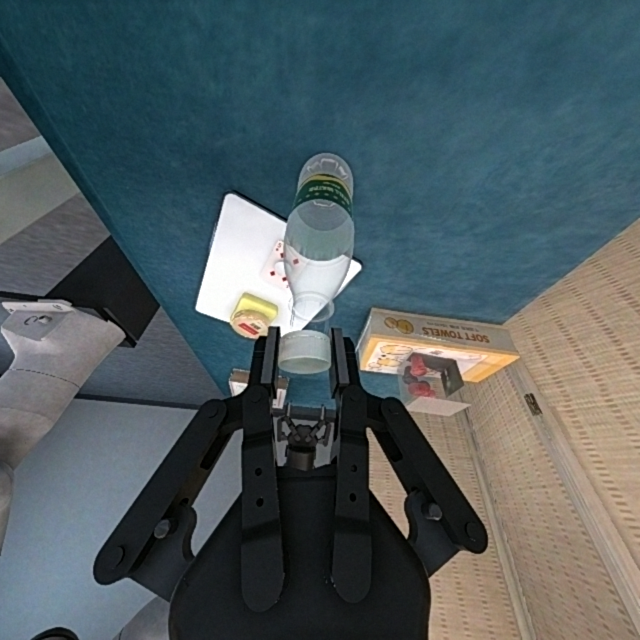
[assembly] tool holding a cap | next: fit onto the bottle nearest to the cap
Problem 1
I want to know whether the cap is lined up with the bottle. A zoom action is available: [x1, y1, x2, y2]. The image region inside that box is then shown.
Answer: [260, 280, 360, 380]
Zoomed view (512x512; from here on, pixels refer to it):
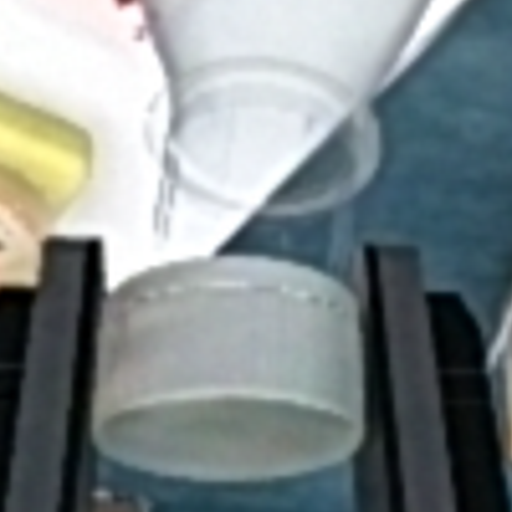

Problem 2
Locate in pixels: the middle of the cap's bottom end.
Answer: [230, 311]

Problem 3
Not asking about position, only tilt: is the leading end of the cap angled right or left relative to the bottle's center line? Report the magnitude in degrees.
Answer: Left, 5.6°

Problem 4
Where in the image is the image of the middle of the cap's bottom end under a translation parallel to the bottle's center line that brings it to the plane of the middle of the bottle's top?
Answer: [236, 260]

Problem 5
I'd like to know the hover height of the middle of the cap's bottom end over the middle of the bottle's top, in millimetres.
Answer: 7.4 mm

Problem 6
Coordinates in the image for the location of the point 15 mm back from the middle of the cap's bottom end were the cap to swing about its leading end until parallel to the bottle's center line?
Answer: [217, 423]

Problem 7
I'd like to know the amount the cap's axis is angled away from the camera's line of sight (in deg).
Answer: 66.2°

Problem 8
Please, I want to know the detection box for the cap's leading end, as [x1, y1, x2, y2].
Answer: [103, 254, 357, 357]

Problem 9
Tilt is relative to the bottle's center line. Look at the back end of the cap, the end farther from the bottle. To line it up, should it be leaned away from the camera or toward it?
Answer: Toward it

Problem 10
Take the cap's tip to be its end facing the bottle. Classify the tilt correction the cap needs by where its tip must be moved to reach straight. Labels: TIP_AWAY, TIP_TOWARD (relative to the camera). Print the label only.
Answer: TIP_AWAY

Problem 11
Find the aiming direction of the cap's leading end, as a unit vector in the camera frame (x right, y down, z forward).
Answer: [-0.02, -0.87, 0.48]

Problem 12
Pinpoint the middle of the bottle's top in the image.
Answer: [249, 251]
